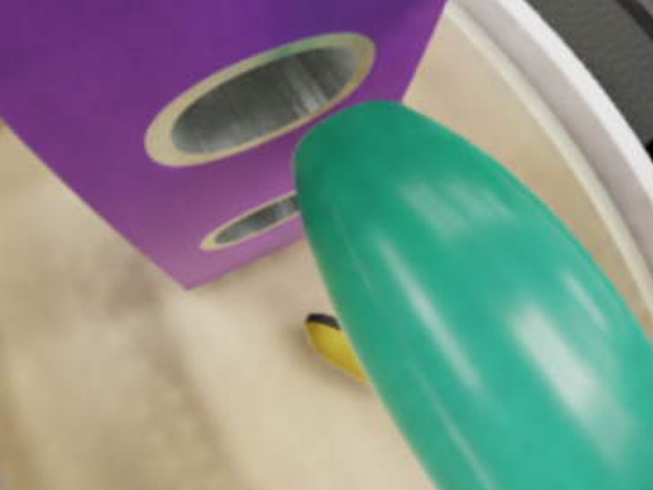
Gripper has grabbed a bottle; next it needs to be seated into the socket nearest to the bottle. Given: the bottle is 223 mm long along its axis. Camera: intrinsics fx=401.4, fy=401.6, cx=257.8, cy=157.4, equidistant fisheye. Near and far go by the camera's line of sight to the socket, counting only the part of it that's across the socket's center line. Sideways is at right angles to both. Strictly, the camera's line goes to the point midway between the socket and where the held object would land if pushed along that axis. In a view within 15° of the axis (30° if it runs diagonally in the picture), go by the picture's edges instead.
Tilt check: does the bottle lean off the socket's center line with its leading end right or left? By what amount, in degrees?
4° left
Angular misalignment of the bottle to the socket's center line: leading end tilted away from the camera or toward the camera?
away
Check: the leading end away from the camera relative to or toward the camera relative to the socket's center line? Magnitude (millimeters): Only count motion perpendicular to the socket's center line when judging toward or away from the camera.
6.8 mm away
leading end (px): (340, 125)
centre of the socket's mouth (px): (268, 102)
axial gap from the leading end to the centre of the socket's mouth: 10.4 mm
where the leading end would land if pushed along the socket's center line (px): (316, 90)
